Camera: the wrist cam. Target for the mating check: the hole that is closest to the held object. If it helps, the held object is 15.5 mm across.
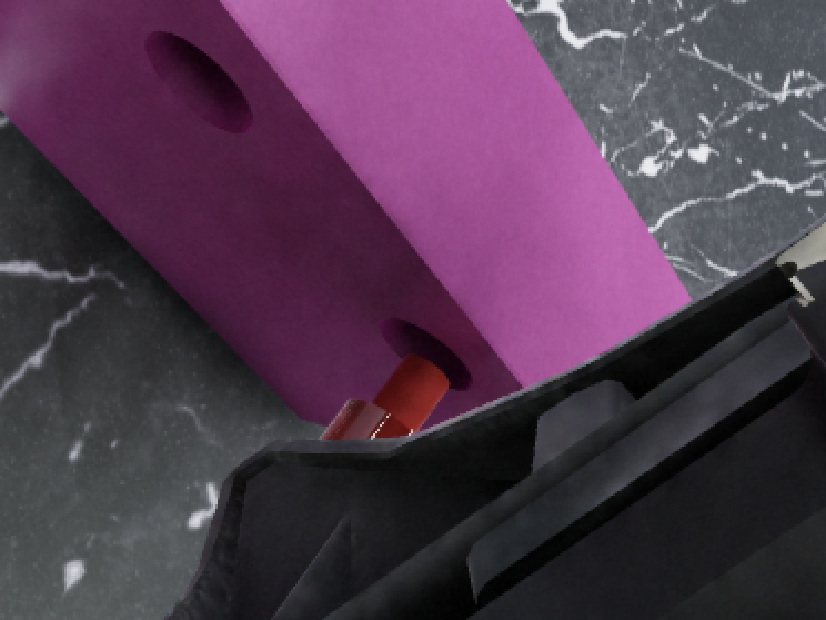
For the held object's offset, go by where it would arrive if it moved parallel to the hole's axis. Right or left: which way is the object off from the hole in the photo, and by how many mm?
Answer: Right, 1.9 mm
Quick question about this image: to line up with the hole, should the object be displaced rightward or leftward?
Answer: It should be displaced leftward.
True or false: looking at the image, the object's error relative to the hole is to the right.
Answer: True
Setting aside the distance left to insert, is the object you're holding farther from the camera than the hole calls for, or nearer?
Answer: Nearer
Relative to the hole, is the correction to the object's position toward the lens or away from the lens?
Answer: Away from the lens
